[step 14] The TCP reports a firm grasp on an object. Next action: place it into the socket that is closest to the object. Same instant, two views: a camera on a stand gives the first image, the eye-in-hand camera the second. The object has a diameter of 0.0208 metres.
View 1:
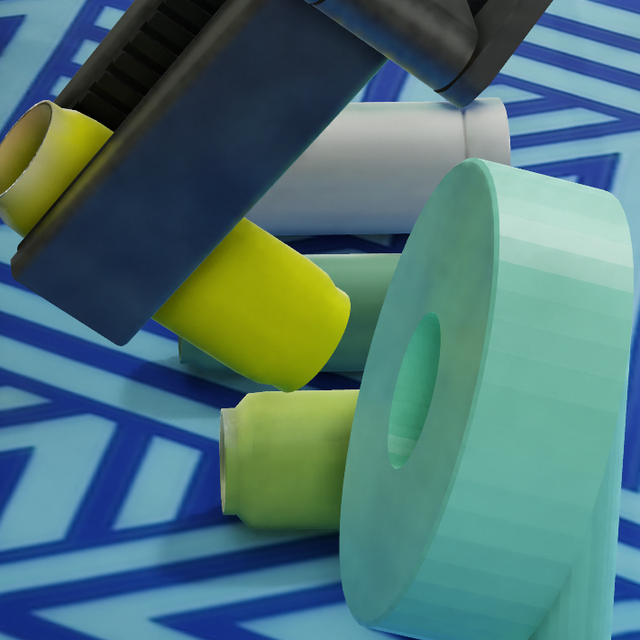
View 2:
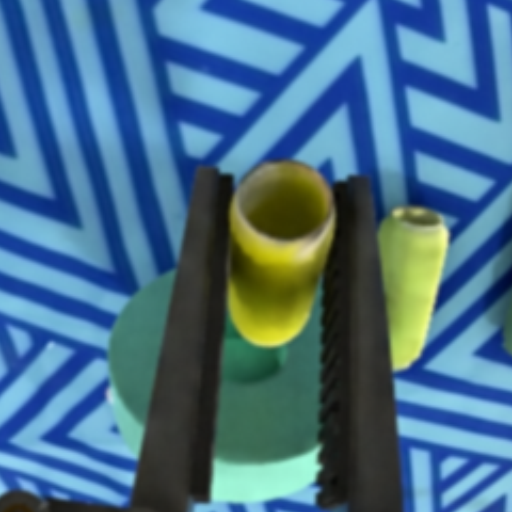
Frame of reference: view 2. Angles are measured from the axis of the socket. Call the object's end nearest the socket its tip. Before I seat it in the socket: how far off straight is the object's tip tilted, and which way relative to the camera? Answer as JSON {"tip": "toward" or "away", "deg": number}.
{"tip": "away", "deg": 21}

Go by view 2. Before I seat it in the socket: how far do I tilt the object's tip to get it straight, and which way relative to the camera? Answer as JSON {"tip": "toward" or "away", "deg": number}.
{"tip": "toward", "deg": 21}

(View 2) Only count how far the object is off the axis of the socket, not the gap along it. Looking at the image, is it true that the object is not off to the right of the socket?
No

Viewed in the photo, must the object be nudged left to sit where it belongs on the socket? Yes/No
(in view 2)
Yes

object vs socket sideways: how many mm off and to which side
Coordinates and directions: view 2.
5.8 mm, right

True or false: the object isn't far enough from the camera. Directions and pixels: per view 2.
True
